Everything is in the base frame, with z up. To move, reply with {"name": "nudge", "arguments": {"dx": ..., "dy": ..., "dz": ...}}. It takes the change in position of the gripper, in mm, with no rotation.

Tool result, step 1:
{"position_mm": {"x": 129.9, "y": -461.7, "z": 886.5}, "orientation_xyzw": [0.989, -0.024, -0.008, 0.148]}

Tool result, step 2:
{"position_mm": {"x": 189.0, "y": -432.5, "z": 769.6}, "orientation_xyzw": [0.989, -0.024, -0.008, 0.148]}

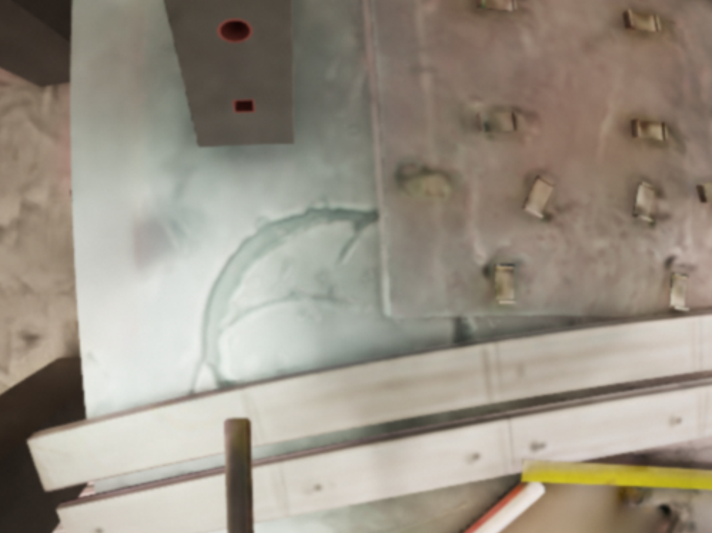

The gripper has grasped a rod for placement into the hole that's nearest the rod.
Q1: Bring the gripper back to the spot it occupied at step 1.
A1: {"name": "nudge", "arguments": {"dx": -59.1, "dy": -29.2, "dz": 116.9}}
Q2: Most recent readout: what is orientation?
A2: [0.989, -0.024, -0.008, 0.148]
